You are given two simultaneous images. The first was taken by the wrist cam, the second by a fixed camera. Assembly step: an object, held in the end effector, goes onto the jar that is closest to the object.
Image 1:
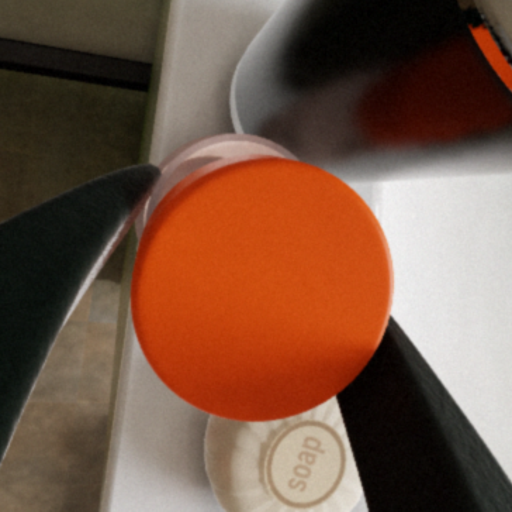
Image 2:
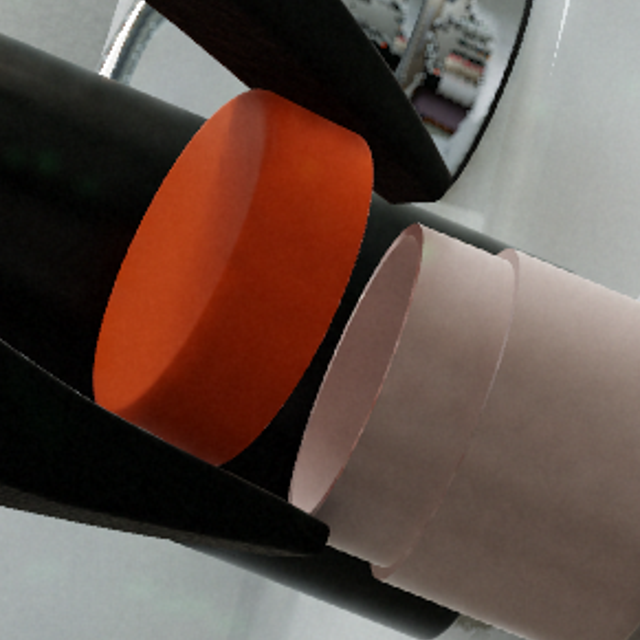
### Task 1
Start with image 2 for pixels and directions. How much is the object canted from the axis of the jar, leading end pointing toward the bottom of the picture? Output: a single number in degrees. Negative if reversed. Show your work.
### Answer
Leading end at [280, 300]
10 mm back along its center line: [222, 273]
If it were straight, that would be at [219, 275]
The difference has a component of 3.4 px toward the top of the picture
At about 6.68 px/mm, that's 3.4 / 6.68 = 0.5 mm
Its rear end leans asin(0.5 / 10) = 3° that way, so its leading end points toward the bottom of the picture
So: 3

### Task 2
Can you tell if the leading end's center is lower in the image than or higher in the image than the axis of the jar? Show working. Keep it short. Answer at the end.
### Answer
Leading end at [280, 300], jar at [354, 377]
Gap along the axis ≈ 16.1 mm
Pushed straight on, it lands at [377, 340]
Its miss has a component of 42.6 px toward the top of the picture
Scale that way ≈ 6.61 px/mm
Offset = 42.6 / 6.61 = 6.4 mm
So: higher

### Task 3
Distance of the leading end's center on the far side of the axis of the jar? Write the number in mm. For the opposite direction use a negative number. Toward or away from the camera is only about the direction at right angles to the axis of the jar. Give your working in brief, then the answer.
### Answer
Image 2: leading end at [280, 300], jar at [354, 377]
Image 1: leading end at [253, 269], jar at [239, 225]
Let g be the gap along the axis, d the offset away from image 2's camera, and s the offset downward in image 2
s ≈ -6.4 mm
In image 2 it looks 14.7 mm out along the axis: 0.98 g + 0.17 d = 14.7
In image 1 it looks 9.3 mm across the axis (down is positive): -0.87 d - 0.5 s = 9.3
Solving: g = 16.2 mm, d = -7.0 mm
So: -7.0

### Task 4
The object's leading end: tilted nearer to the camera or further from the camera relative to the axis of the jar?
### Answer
further
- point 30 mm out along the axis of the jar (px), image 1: [272, 234]
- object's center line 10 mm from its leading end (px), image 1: [262, 283]
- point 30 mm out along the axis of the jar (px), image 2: [173, 302]
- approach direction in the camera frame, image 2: [0.91, 0.37, 0.16]
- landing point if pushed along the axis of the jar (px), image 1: [237, 260]
